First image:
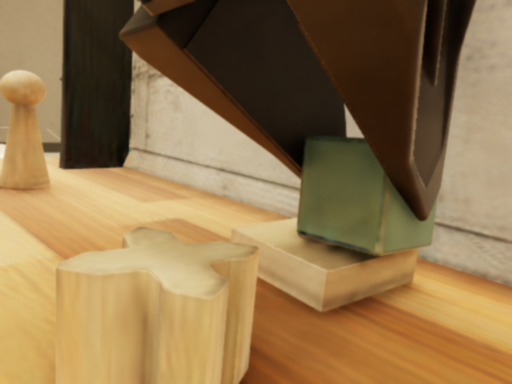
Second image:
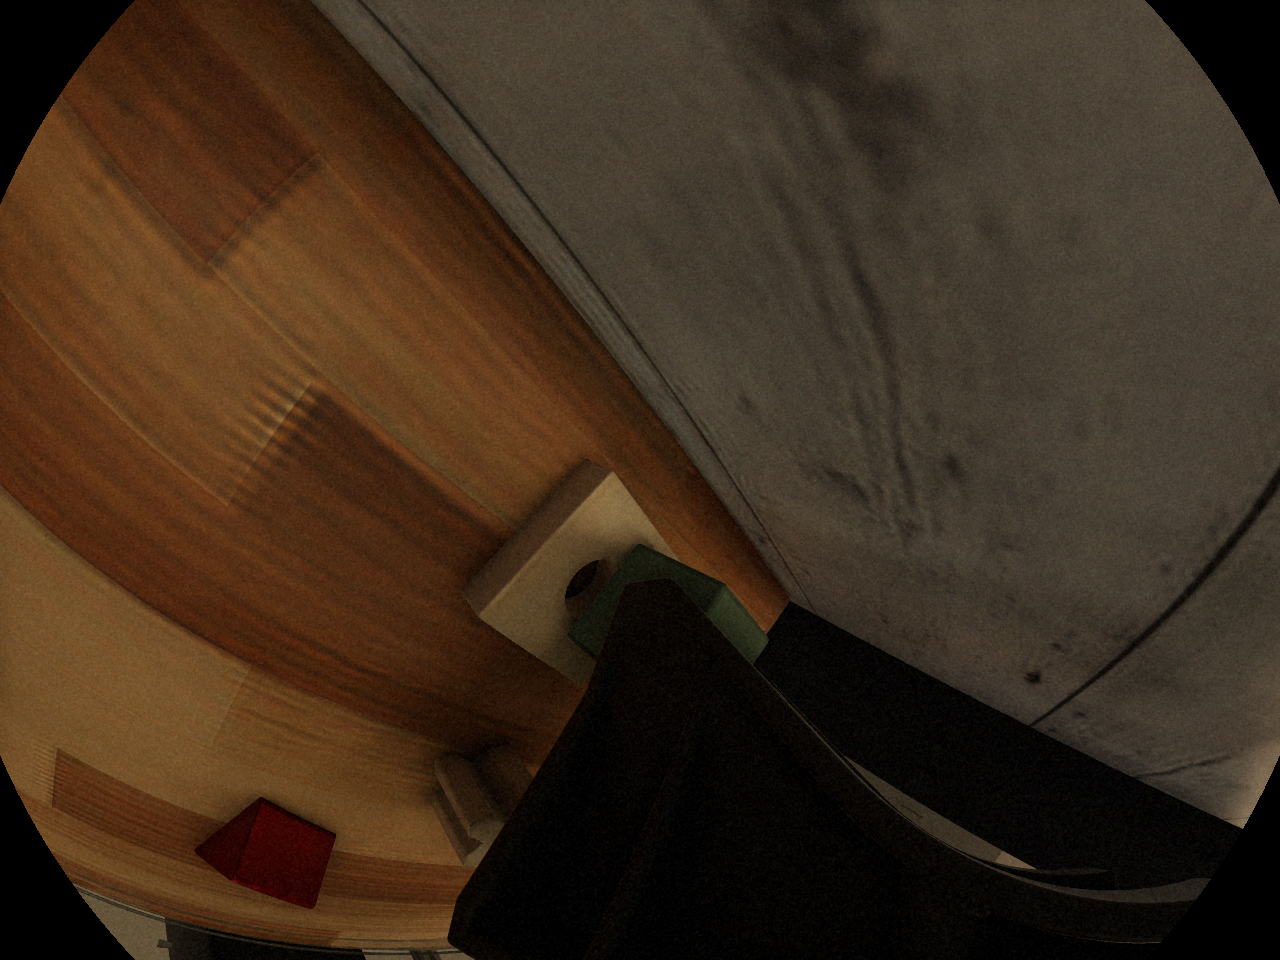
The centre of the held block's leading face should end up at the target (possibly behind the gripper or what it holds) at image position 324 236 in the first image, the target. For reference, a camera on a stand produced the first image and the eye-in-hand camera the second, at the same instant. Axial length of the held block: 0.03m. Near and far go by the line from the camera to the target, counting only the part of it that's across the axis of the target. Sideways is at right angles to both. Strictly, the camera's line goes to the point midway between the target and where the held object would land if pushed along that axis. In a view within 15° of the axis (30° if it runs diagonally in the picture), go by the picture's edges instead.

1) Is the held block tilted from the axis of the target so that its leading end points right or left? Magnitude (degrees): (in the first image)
1 degree right
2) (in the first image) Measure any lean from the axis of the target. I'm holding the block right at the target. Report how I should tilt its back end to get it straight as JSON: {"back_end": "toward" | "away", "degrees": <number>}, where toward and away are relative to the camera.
{"back_end": "toward", "degrees": 5}
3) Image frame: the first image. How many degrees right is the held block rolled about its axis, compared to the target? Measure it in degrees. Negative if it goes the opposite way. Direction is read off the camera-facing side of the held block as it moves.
2
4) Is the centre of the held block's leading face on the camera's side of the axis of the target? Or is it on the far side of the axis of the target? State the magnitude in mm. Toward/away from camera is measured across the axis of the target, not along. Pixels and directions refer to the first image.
7 mm to the camera's side
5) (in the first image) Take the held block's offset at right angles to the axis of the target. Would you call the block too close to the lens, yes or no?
Yes
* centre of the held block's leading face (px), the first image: (363,240)
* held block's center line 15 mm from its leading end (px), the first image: (368,190)
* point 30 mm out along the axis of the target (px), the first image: (335,143)
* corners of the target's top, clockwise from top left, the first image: (230,226), (320,214), (420,246), (329,271)
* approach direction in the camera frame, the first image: [-0.09, 0.98, 0.19]
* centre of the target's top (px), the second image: (596,591)
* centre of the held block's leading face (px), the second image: (632,614)
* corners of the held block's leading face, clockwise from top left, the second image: (637,540), (690,596), (628,678), (562,634)
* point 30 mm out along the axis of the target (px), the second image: (678,657)
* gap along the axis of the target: 2 mm
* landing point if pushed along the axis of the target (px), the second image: (627,610)
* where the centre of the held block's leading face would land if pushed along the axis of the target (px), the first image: (361,248)
